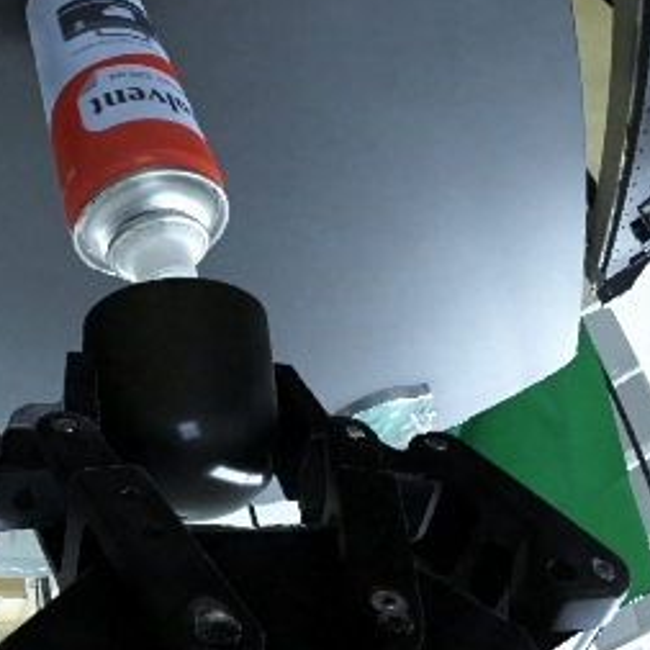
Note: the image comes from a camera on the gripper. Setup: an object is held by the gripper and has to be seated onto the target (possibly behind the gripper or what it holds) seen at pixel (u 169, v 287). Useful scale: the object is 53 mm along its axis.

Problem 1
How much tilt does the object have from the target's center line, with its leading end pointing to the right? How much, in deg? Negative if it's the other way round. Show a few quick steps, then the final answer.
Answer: Leading end at (175, 330)
50 mm back along its center line: (181, 504)
If it were straight, that would be at (219, 500)
The difference has a component of 38.2 px to the left
At about 4.07 px/mm, that's 38.2 / 4.07 = 9.4 mm
Its tail end leans asin(9.4 / 50) = 11° that way, so its leading end points to the right
Final answer: 11
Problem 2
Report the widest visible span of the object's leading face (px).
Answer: 185 px
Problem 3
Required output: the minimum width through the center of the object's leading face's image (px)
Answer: 95 px
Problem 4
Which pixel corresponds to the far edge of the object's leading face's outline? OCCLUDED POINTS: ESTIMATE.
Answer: (186, 370)
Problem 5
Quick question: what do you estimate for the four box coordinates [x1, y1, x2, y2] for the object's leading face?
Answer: [83, 276, 267, 371]
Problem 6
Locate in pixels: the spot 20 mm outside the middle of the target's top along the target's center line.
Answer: (185, 345)
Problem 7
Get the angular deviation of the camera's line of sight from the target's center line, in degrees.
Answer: 57 degrees
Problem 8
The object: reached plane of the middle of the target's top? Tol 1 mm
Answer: no
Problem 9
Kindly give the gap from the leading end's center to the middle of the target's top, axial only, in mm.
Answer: 14.6 mm
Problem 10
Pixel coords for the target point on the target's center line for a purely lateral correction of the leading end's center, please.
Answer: (181, 329)
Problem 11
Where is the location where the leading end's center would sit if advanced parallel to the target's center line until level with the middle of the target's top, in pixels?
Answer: (163, 287)
